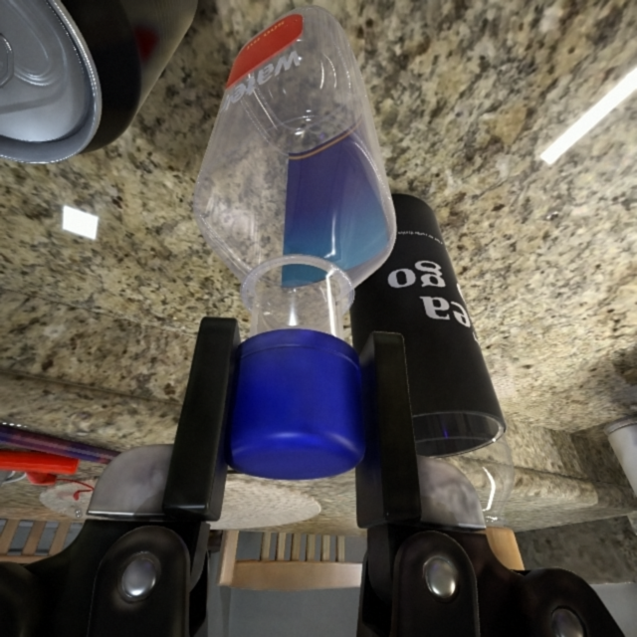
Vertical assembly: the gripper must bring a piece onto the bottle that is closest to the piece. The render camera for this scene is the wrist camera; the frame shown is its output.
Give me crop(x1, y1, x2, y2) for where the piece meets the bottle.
crop(120, 230, 400, 510)
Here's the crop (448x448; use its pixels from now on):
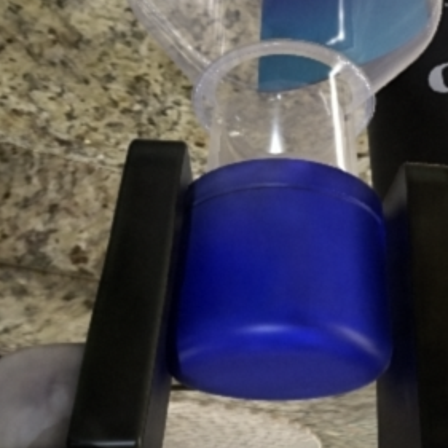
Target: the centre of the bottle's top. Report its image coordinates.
[282, 197]
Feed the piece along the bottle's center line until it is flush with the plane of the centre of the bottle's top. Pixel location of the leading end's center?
[281, 182]
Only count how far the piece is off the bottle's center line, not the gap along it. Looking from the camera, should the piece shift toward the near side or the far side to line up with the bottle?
Far side
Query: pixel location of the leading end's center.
[280, 215]
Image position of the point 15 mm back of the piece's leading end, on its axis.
[278, 312]
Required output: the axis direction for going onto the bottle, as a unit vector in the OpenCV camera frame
[-0.02, -0.80, 0.60]
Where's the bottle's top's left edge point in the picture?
[203, 196]
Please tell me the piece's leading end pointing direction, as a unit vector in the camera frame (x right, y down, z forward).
[-0.01, -0.80, 0.60]
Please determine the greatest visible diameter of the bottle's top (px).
156
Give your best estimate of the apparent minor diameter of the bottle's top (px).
82
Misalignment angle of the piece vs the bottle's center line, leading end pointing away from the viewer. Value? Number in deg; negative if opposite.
0
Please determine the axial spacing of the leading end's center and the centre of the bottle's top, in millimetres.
5.9
